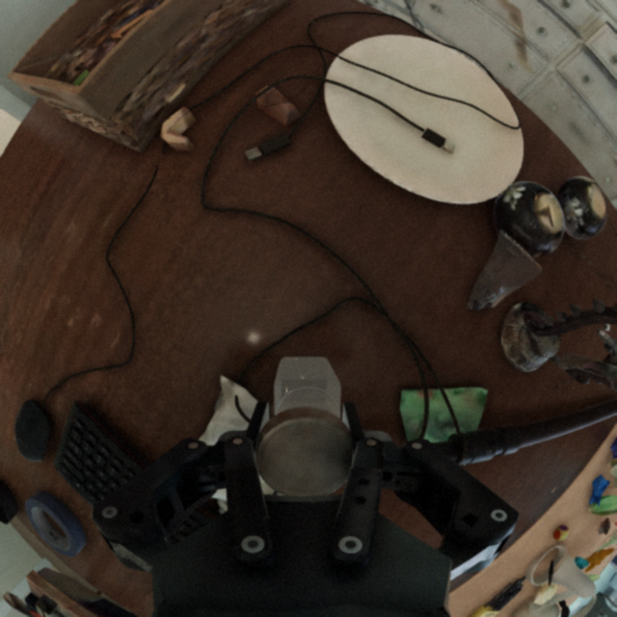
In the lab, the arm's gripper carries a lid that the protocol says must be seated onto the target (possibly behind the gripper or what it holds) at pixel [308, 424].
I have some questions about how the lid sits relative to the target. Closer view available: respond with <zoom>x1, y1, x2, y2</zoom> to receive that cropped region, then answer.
<zoom>240, 340, 390, 490</zoom>
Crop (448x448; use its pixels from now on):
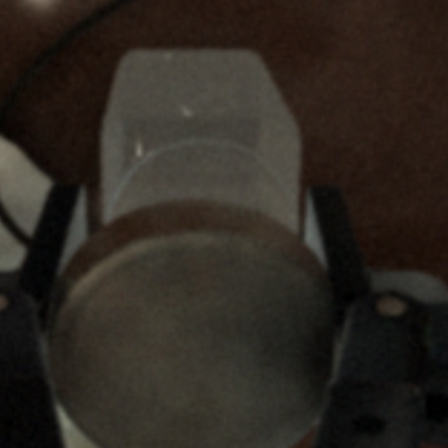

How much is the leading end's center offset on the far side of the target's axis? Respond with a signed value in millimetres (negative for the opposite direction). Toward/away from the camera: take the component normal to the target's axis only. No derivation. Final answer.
+0.1

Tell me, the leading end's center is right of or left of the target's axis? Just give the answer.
left

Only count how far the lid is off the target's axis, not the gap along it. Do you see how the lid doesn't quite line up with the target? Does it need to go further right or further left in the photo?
It needs to go further right.

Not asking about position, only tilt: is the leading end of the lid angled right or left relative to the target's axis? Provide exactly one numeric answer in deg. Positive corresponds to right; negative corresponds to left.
0

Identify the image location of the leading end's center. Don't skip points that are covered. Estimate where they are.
x=194, y=328

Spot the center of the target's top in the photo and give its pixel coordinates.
x=204, y=253

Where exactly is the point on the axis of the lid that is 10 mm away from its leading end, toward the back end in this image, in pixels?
x=194, y=363

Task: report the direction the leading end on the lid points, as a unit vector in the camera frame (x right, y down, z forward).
[-0.01, -0.07, 1.00]

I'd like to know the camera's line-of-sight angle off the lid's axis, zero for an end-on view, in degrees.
31°

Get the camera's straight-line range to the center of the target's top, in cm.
17.3 cm

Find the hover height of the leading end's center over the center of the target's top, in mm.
30.8 mm

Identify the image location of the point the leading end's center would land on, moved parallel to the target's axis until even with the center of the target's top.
x=193, y=254
